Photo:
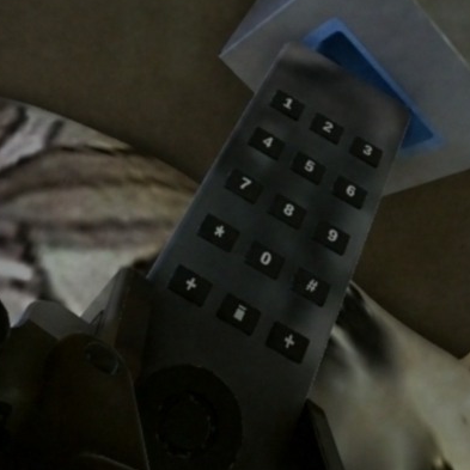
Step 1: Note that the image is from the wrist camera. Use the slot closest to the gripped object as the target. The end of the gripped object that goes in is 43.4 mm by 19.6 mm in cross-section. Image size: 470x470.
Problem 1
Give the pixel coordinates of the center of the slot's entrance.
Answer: (360, 99)

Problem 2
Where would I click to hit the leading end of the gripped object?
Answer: (336, 93)

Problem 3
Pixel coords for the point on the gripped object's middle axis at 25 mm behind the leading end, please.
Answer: (310, 149)

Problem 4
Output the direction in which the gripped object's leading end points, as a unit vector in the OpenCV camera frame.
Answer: [0.42, -0.75, 0.51]

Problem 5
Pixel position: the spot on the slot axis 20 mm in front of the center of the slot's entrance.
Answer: (340, 143)

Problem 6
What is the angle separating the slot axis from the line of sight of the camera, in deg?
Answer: 43

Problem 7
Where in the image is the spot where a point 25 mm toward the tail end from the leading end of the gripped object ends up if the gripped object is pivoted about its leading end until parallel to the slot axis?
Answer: (308, 148)

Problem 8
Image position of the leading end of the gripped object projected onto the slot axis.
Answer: (359, 102)

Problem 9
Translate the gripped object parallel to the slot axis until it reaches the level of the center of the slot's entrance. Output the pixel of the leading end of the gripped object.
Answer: (337, 90)

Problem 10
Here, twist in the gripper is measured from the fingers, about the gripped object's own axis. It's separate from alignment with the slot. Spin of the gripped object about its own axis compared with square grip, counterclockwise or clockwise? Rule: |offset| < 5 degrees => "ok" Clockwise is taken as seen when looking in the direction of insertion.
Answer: Counterclockwise

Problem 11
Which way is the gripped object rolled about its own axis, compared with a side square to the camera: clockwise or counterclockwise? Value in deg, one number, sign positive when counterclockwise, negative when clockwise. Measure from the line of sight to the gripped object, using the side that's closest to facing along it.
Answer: -10

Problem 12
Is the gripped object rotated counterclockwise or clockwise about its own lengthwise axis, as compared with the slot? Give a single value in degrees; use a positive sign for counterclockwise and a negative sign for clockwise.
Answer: 19

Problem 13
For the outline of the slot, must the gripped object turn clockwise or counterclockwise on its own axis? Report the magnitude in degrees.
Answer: 19 degrees clockwise

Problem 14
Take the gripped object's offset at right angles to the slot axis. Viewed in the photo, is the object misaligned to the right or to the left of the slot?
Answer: Left

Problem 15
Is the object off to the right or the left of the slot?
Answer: It's off to the left.

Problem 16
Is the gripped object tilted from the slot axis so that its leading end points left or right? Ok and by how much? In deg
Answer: 1 degree left

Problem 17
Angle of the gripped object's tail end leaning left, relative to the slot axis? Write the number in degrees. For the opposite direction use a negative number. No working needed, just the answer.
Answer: -1
